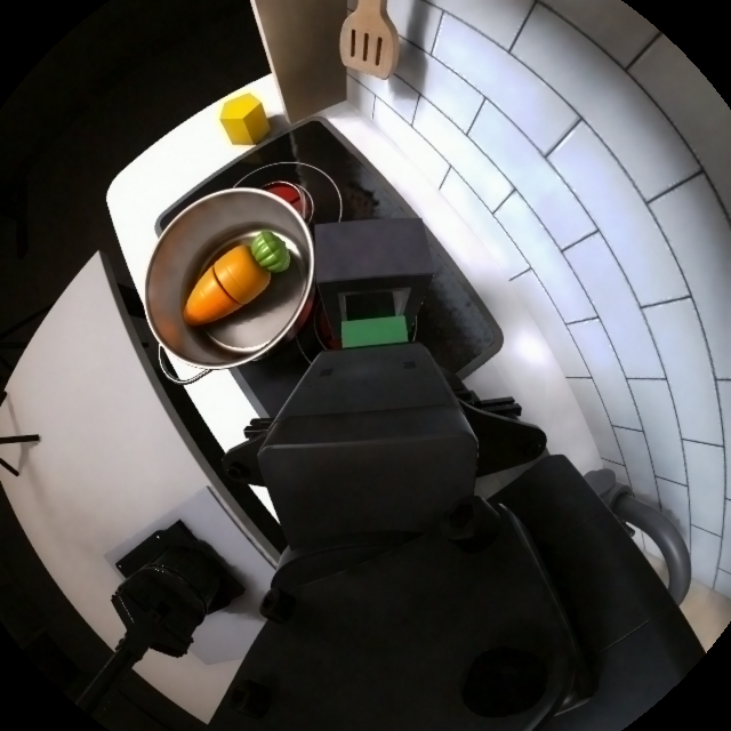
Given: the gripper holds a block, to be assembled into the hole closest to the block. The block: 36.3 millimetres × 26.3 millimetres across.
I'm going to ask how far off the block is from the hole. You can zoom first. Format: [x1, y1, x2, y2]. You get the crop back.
[320, 270, 440, 390]
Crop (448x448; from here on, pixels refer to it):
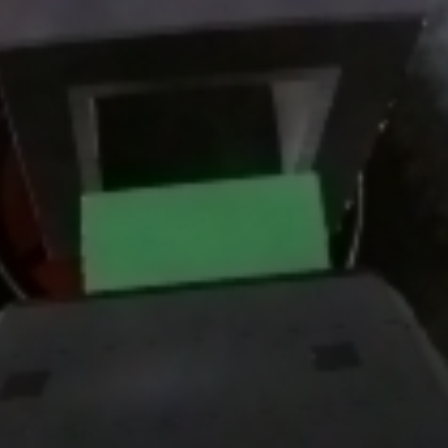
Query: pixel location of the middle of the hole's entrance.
(199, 152)
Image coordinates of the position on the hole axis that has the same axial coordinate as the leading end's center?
(213, 267)
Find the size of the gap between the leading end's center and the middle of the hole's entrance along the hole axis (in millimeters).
16
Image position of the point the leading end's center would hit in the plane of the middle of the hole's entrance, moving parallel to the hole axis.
(195, 138)
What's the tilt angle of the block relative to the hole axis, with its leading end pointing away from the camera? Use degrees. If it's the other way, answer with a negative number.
+9
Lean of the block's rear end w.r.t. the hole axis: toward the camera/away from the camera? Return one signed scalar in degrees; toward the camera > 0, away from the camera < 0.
+9
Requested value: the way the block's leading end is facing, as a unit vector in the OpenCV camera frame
[-0.06, -0.92, 0.38]
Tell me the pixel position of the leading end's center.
(209, 256)
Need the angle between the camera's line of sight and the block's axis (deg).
63
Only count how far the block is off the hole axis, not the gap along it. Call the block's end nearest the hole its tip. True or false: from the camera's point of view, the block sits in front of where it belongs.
True
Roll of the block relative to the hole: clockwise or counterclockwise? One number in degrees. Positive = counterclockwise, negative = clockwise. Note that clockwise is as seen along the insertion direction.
+5
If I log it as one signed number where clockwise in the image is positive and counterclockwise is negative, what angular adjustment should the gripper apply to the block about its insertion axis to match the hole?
5°
